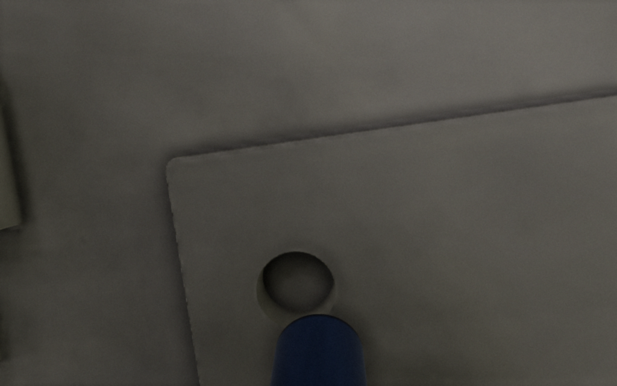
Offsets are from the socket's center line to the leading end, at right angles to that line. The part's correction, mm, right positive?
-5.4 mm

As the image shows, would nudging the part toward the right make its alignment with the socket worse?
Yes

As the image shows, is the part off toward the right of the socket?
Yes

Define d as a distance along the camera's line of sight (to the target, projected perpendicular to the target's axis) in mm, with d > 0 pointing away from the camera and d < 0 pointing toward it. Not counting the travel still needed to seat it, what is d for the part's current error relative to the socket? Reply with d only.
6.1

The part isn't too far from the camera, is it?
Yes, it is.

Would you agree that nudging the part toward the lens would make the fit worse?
No

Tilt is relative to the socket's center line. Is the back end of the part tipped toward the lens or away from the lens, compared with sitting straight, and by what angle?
Away from the lens, 11.1°
